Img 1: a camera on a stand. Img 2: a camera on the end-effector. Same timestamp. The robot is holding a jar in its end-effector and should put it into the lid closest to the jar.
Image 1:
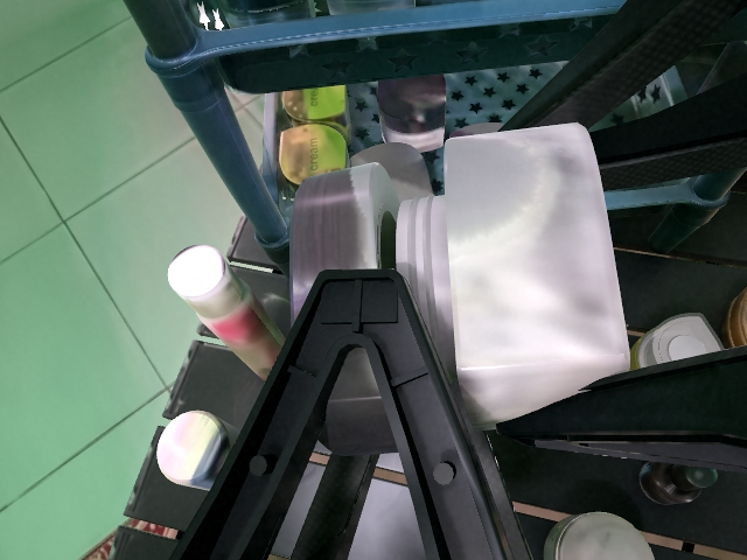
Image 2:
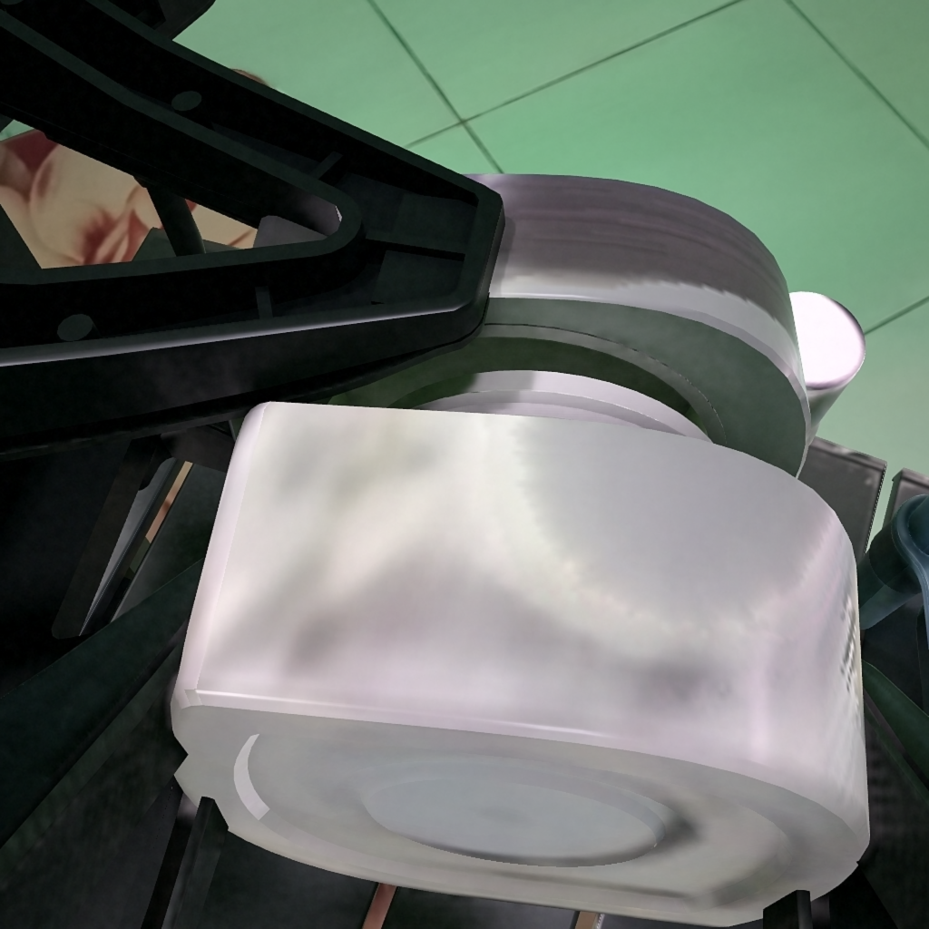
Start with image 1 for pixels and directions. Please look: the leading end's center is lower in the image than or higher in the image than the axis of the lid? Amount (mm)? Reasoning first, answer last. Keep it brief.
Leading end at (415, 290), lid at (403, 306)
Gap along the axis ≈ 2.6 mm
Pushed straight in, it lands at (402, 292)
Its miss has a component of 13.7 px toward the top of the picture
Scale that way ≈ 5.07 px/mm
Offset = 13.7 / 5.07 = 2.7 mm
So: higher, 2.7 mm

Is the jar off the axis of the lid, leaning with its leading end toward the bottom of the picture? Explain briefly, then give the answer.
Leading end at (415, 290)
30 mm back along its center line: (575, 275)
If it were straight, that would be at (573, 268)
The difference has a component of 7.2 px toward the bottom of the picture
At about 5.38 px/mm, that's 7.2 / 5.38 = 1.3 mm
Its rear end leans asin(1.3 / 30) = 2° that way, so its leading end points toward the top of the picture
So: no

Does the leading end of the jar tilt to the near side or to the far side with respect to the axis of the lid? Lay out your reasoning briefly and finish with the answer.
Leading end at (415, 290)
30 mm back along its center line: (575, 275)
If it were straight, that would be at (573, 268)
The difference has a component of 1.1 px to the near side
At about 0.86 px/mm, that's 1.1 / 0.86 = 1.3 mm
Its rear end leans asin(1.3 / 30) = 2° that way, so its leading end points to the far side
So: far side

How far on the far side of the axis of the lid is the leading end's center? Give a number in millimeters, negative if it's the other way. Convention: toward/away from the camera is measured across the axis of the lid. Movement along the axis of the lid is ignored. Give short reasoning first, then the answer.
Image 1: leading end at (415, 290), lid at (403, 306)
Image 2: leading end at (540, 488), lid at (511, 463)
Let g be the gap along the axis, d the offset away from image 1's camera, and s the offset downward in image 1
s ≈ -2.7 mm
In image 1 it looks 2.8 mm out along the axis: 0.99 g + 0.14 d = 2.8
In image 2 it looks 2.2 mm out along the axis: 0.84 g + 0.51 d + 0.19 s = 2.2
Solving: g = 2.7 mm, d = 0.9 mm
So: 0.9

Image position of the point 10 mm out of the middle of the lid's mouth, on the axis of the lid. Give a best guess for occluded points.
(454, 299)

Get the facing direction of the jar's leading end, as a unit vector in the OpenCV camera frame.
[-0.97, 0.10, 0.23]

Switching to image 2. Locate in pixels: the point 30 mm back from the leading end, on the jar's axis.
(507, 800)

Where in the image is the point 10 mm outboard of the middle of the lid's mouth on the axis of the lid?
(506, 554)

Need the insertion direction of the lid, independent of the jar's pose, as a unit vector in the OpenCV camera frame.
[0.07, -0.84, 0.54]

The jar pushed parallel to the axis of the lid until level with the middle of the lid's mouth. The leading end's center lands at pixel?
(541, 465)

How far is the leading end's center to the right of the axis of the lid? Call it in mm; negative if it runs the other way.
2.9

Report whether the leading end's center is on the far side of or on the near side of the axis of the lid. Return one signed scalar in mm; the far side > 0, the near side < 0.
0.1
